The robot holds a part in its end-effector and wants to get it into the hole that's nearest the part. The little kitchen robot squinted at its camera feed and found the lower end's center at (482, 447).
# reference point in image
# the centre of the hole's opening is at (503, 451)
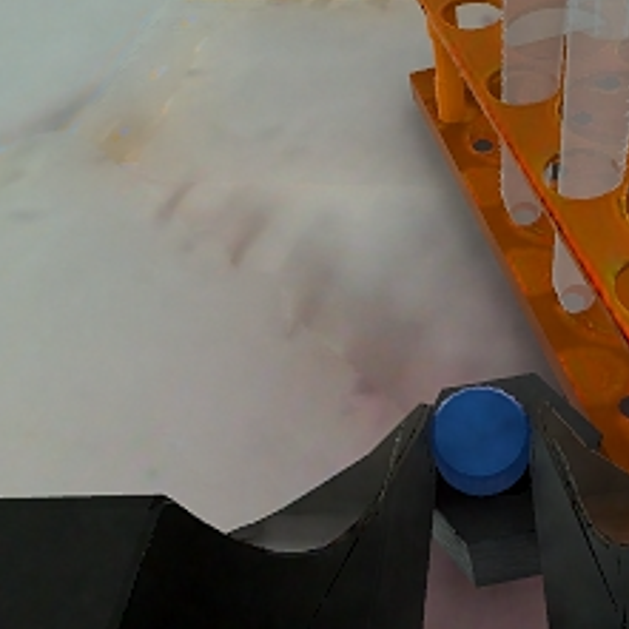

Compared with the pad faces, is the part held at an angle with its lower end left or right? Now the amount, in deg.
0 deg
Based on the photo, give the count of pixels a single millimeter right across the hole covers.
4.5
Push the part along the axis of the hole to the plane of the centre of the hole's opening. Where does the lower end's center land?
(483, 453)
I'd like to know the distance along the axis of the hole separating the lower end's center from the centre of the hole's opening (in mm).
2.5
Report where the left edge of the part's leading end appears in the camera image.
(434, 453)
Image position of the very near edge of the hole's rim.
(508, 496)
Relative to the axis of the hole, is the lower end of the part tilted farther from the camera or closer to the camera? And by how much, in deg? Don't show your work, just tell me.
13 deg farther
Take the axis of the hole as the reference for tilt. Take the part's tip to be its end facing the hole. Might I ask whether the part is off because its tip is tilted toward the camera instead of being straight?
No
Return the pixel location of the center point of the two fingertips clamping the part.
(479, 395)
